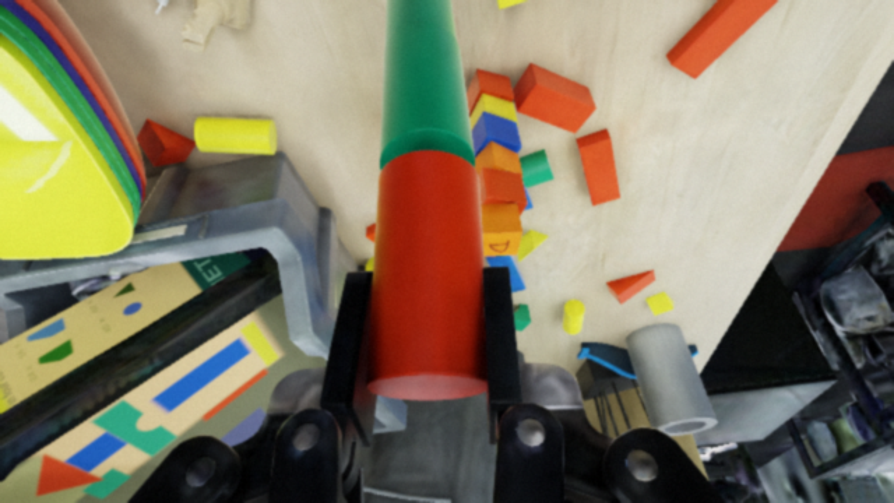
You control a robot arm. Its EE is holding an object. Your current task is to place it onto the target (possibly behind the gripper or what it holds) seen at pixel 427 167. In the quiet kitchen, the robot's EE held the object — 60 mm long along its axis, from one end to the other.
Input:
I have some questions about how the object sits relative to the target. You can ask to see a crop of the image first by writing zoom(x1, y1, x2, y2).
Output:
zoom(160, 40, 610, 490)
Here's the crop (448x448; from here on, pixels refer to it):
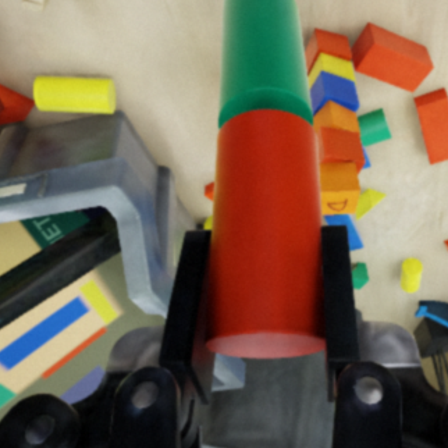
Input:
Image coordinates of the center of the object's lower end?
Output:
[267, 140]
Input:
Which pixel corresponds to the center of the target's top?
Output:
[266, 126]
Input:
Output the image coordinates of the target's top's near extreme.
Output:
[264, 87]
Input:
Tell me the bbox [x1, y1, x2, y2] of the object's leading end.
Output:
[217, 108, 317, 167]
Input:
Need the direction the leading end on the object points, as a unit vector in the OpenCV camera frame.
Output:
[-0.02, -0.88, 0.47]
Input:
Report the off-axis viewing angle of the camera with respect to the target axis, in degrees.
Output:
44 degrees
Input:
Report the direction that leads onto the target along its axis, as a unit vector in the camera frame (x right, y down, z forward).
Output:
[-0.06, -0.81, 0.59]
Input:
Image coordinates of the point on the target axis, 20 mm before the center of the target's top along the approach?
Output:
[268, 175]
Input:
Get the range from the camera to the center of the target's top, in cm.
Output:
14.7 cm
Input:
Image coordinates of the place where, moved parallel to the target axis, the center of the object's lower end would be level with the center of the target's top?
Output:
[266, 122]
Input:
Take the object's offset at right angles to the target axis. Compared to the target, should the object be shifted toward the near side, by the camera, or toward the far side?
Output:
Toward the far side, 1.8 mm.
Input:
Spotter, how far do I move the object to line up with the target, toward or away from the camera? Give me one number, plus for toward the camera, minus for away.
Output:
-1.8 mm
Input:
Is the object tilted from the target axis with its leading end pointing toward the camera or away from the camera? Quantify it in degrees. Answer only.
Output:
toward, 8 degrees
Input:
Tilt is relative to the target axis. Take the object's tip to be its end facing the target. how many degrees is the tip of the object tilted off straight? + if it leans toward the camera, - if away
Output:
+8°
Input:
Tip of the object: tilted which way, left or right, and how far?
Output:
3° to the right
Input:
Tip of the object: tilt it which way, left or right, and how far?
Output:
3° to the left
